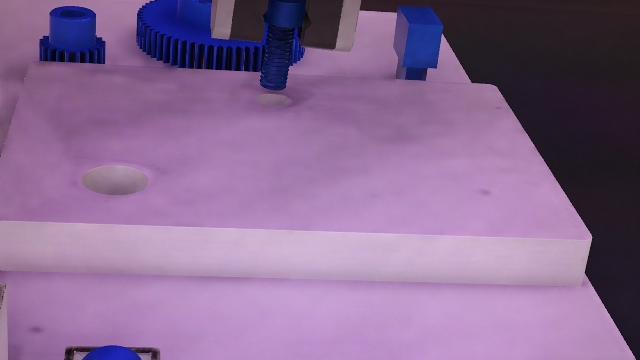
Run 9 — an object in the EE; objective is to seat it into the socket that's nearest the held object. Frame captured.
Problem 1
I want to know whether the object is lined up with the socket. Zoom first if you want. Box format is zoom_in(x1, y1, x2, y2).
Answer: zoom_in(180, 0, 360, 180)
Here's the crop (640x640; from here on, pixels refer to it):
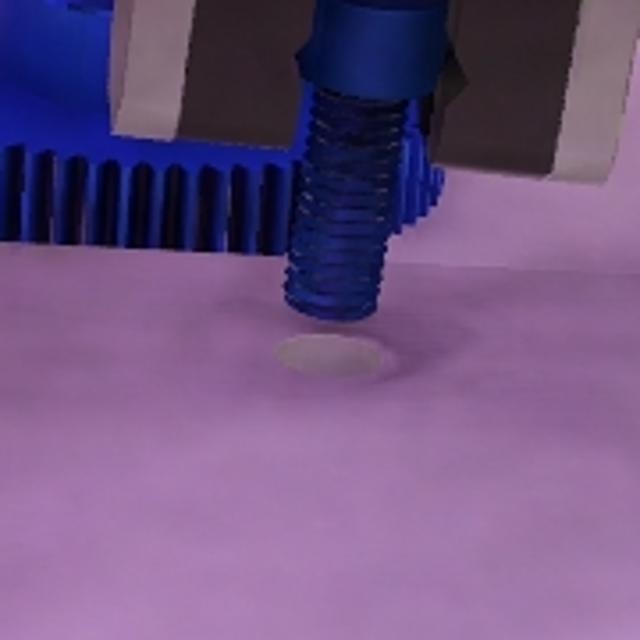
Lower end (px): [329, 302]
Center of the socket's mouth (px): [329, 354]
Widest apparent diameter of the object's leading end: 98 px
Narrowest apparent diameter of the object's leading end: 37 px
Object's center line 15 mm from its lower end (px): [353, 135]
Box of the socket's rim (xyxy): [276, 333, 381, 374]
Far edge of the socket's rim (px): [330, 334]
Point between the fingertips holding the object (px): [351, 151]
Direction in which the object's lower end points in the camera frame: [-0.15, 0.88, 0.44]
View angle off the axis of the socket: 68°
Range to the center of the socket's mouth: 36.3 cm
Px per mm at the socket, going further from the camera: 4.4
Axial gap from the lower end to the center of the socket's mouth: 6 mm
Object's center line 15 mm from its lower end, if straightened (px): [343, 133]
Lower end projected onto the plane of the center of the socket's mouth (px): [323, 369]
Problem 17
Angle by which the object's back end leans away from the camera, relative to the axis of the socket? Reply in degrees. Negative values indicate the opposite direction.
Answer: -1
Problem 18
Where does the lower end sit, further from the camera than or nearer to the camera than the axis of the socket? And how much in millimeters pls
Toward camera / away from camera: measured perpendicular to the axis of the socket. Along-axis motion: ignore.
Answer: 4 mm nearer
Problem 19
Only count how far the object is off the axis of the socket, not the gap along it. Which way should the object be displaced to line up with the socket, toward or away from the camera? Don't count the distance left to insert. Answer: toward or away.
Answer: away
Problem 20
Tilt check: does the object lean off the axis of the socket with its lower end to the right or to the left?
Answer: Left
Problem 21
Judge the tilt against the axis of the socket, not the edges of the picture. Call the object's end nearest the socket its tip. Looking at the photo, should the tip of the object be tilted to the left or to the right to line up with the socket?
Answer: To the right.
